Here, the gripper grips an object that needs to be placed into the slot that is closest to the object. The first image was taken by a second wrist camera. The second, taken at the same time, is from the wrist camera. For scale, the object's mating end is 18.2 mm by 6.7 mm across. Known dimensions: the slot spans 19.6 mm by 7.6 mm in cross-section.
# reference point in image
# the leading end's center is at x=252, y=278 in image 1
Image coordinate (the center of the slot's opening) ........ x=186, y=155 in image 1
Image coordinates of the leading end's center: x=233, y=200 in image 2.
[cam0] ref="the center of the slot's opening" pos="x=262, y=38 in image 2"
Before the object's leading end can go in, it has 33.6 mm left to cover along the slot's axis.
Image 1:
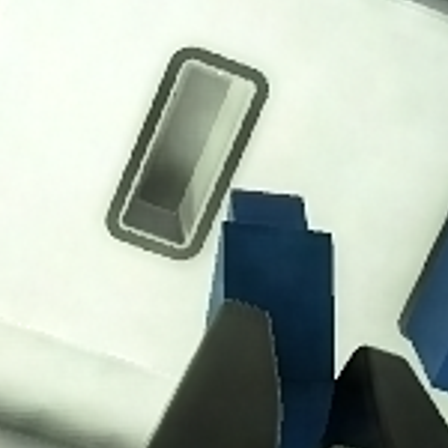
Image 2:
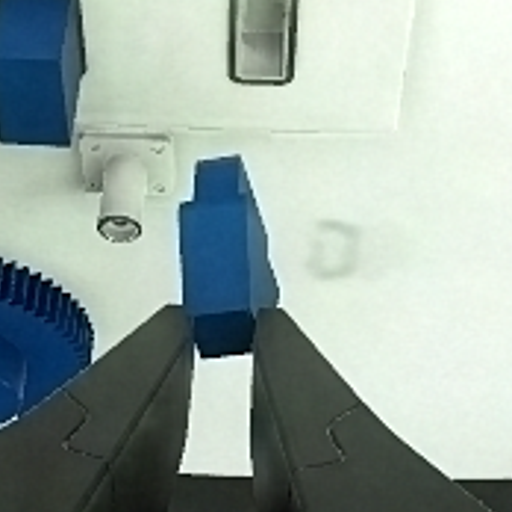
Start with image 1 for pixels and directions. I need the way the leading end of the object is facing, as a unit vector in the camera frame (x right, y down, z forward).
[-0.06, -0.50, 0.87]

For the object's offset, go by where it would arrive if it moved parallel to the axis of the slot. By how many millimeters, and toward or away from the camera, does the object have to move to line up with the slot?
2.0 mm toward the camera.

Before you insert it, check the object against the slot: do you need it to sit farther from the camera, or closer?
Closer

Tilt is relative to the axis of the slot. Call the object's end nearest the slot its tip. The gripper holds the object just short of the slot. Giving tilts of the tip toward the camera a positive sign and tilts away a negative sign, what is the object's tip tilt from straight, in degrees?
+6°

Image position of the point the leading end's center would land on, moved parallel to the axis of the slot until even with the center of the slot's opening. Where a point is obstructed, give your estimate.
x=217, y=165

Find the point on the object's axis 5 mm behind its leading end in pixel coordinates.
x=255, y=304

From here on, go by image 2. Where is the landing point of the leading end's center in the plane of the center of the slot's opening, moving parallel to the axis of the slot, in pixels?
x=240, y=38

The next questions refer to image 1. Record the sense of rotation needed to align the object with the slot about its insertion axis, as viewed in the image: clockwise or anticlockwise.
clockwise

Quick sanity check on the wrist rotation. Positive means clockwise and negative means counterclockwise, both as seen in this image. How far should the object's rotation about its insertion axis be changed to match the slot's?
15°

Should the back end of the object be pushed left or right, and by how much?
Right, 5°

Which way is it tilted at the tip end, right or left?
right

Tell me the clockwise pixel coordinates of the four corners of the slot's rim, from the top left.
x=188, y=61, x=253, y=86, x=185, y=246, x=120, y=223

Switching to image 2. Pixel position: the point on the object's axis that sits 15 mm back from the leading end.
x=228, y=275

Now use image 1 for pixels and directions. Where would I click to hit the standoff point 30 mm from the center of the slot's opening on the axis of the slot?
x=213, y=254

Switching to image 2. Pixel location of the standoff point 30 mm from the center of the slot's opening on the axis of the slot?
x=257, y=181
